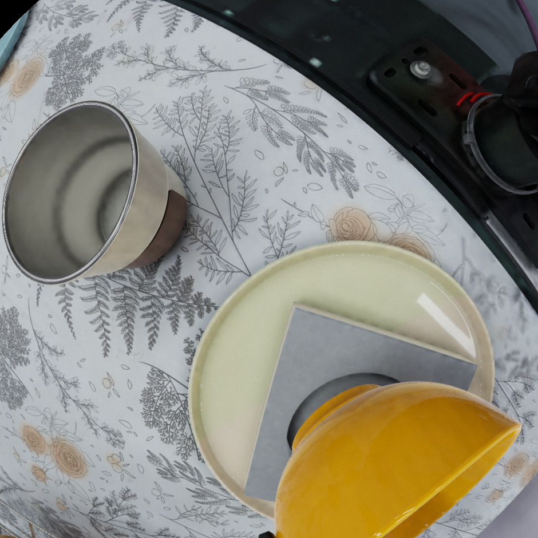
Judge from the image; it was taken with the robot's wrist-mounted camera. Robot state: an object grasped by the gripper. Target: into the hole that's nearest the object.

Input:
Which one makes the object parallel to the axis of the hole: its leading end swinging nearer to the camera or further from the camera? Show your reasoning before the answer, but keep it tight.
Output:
If it were straight, the object would be seen about 31° from end-on
It's seen about 63° from end-on
Its back end leans 63 - 31 = 32° further from the camera, so its leading end points nearer to the camera
Answer: Further
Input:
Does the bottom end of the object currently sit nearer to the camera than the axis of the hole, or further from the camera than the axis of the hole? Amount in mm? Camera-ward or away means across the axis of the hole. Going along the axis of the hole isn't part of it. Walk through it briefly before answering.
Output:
Leading end at (342, 426), hole at (359, 440)
Gap along the axis ≈ 26.9 mm
Pushed straight in, it lands at (333, 403)
Its miss has a component of 44.3 px nearer to the camera
Scale that way ≈ 1.51 px/mm
Offset = 44.3 / 1.51 = 29.3 mm
Answer: 29.3 mm nearer
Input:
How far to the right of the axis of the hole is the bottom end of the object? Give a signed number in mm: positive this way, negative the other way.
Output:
-5.6
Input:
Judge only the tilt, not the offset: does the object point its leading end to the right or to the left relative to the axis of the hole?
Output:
Left
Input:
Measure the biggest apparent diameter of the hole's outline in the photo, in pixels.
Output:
142
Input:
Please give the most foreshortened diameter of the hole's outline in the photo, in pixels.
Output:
118
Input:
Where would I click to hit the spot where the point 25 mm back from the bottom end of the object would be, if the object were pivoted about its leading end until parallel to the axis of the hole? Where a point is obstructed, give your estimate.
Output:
(353, 455)
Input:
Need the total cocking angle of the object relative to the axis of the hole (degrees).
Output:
35
